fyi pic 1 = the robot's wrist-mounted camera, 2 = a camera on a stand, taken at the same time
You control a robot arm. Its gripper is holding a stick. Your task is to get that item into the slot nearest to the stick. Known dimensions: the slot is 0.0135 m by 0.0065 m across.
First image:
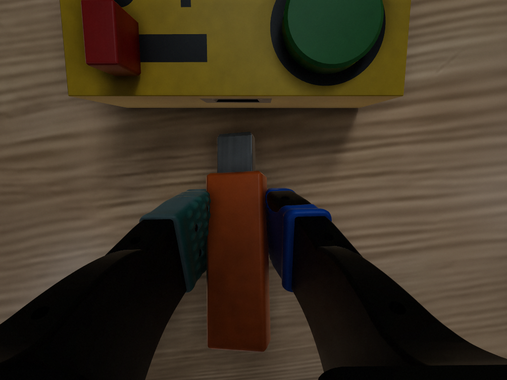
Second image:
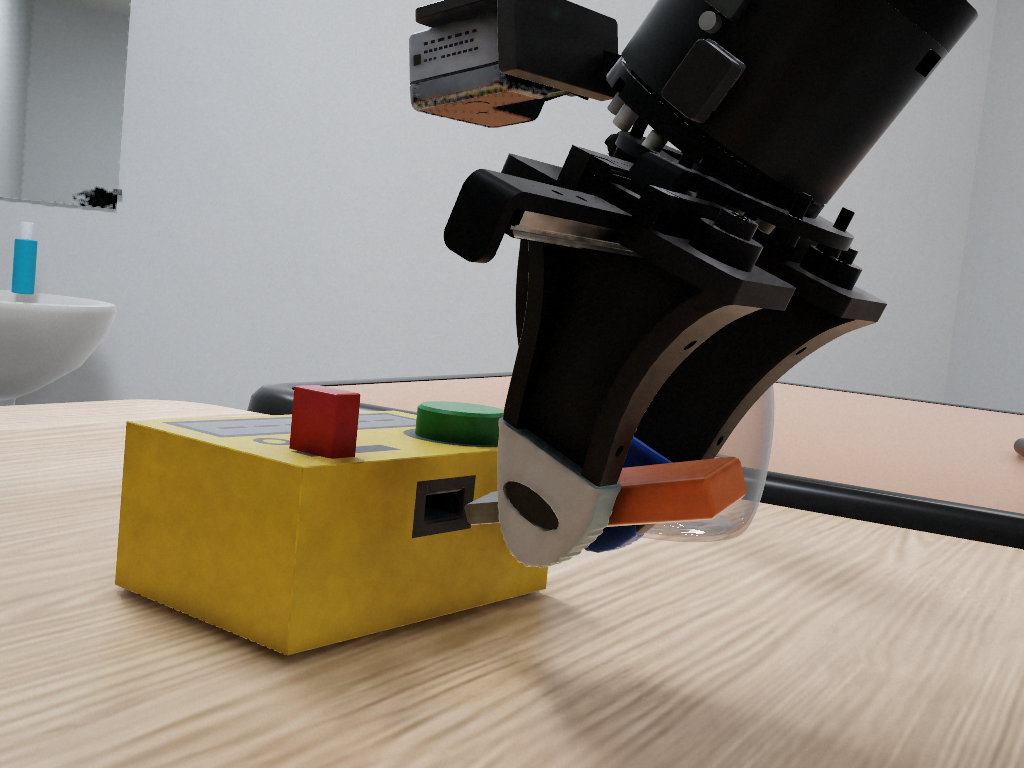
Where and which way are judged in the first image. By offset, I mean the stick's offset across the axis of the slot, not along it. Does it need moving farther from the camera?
Yes.
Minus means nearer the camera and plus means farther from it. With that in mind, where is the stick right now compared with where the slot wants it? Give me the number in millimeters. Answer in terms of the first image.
-1.6 mm
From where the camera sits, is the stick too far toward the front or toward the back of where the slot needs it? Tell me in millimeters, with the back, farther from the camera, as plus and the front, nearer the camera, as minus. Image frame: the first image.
-1.6 mm
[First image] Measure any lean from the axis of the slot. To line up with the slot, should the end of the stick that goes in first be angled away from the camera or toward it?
toward
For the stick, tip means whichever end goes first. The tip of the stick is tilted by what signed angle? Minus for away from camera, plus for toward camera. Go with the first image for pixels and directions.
-15°
